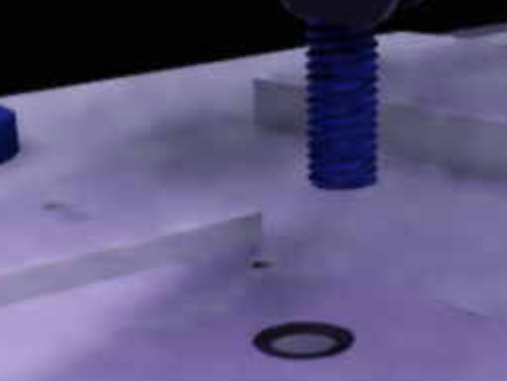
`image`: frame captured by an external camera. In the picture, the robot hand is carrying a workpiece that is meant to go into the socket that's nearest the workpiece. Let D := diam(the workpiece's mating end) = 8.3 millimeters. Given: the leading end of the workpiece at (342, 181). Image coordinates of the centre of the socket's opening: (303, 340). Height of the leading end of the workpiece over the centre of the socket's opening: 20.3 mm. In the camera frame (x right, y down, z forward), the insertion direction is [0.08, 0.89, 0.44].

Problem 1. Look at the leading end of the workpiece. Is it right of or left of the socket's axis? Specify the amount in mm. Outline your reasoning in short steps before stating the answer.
Bottom at (342, 181), socket at (303, 340)
Gap along the axis ≈ 20.3 mm
Pushed straight in, it lands at (340, 338)
Its miss has a component of 37.3 px right
Scale that way ≈ 7.87 px/mm
Offset = 37.3 / 7.87 = 4.7 mm
=> 4.7 mm right

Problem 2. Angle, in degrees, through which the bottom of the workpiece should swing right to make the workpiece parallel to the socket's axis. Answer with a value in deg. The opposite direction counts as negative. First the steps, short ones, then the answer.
Bottom at (342, 181)
10 mm back along its center line: (341, 95)
If it were straight, that would be at (343, 95)
The difference has a component of 1.3 px left
At about 8.77 px/mm, that's 1.3 / 8.77 = 0.1 mm
Its rear end leans asin(0.1 / 10) = 1° that way, so its bottom points right
=> -1

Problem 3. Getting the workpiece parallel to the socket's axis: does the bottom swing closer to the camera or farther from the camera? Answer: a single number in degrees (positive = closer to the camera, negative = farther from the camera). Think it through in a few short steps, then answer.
If it were straight, the workpiece would be seen about 76° from end-on
It's seen about 76° from end-on
Its rear end leans 76 - 76 = 0°
=> 0

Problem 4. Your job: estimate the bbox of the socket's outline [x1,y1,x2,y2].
[269, 327, 338, 353]

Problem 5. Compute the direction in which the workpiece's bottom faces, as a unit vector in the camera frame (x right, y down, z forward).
[0.09, 0.89, 0.45]
